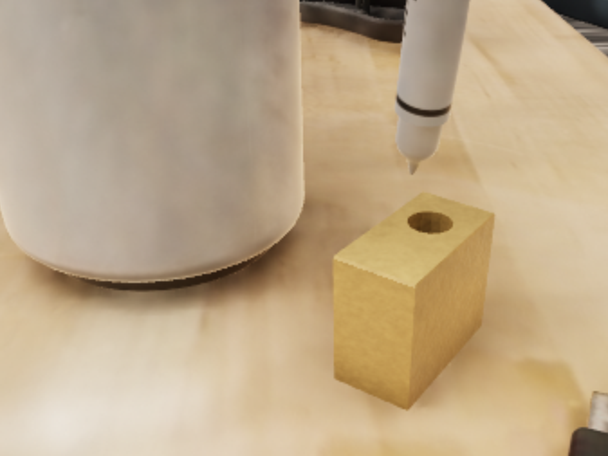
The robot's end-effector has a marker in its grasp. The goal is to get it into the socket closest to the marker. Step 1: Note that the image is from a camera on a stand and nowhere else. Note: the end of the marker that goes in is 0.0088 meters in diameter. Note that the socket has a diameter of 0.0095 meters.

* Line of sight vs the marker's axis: 52.9°
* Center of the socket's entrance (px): (430, 222)
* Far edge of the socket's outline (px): (430, 211)

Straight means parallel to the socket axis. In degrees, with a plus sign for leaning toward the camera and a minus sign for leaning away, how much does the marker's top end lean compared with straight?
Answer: +12.5°

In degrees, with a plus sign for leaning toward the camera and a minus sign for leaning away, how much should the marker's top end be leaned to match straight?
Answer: -12.5°
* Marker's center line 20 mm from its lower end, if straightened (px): (417, 76)
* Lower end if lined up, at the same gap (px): (432, 186)

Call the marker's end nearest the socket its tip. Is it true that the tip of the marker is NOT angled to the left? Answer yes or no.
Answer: no

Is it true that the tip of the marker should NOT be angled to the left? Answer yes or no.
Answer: yes

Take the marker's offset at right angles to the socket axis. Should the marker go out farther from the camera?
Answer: No

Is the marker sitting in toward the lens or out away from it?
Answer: out
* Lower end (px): (411, 173)
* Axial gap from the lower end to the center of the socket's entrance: 8.0 mm

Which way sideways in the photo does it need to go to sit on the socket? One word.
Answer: right

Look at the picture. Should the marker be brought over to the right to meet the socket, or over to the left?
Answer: right
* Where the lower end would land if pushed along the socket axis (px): (409, 208)
